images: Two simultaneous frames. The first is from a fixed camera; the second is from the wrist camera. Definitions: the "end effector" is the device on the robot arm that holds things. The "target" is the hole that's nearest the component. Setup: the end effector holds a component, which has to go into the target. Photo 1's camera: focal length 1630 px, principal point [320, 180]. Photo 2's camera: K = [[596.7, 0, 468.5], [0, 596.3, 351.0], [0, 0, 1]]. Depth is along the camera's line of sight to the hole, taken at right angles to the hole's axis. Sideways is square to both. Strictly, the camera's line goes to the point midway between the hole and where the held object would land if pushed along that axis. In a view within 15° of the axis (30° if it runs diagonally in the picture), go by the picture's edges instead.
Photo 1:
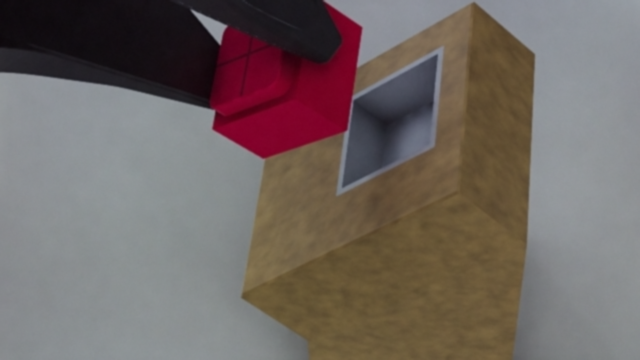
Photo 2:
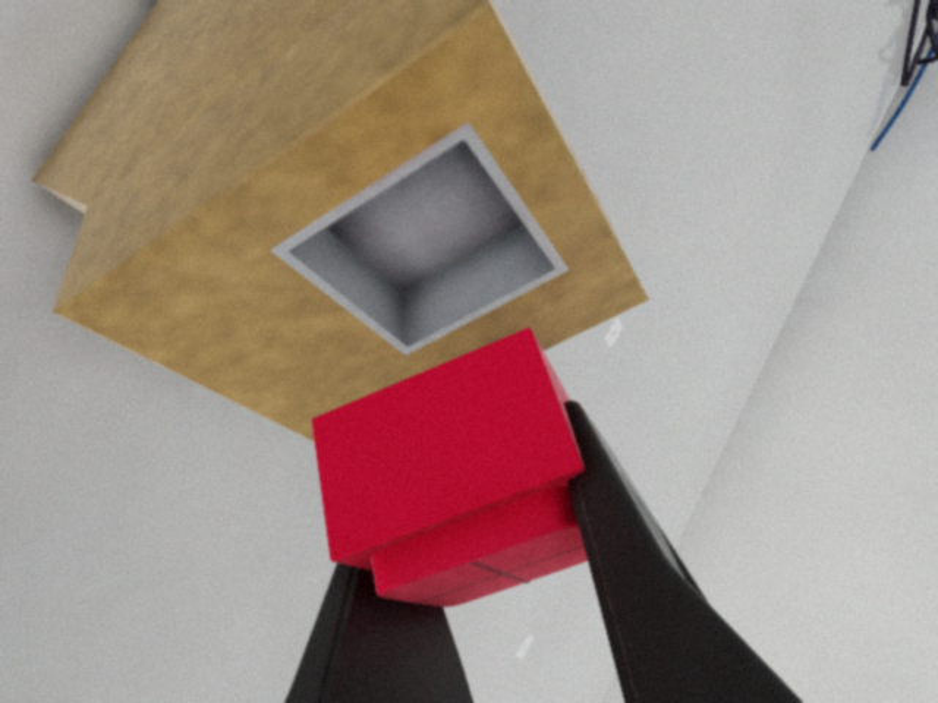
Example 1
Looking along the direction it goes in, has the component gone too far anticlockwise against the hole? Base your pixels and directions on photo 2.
No
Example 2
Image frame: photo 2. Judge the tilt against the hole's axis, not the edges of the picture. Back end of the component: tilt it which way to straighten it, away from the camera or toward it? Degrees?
Toward the camera, 6°
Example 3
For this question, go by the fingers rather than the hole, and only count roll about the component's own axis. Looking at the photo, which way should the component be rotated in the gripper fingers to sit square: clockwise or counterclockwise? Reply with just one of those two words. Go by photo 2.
counterclockwise
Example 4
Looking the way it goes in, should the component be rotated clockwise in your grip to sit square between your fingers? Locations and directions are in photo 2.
No
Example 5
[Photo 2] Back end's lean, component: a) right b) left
a
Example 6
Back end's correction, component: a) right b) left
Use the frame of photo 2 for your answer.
b
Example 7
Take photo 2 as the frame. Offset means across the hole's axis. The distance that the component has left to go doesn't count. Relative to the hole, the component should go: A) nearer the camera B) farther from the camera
A
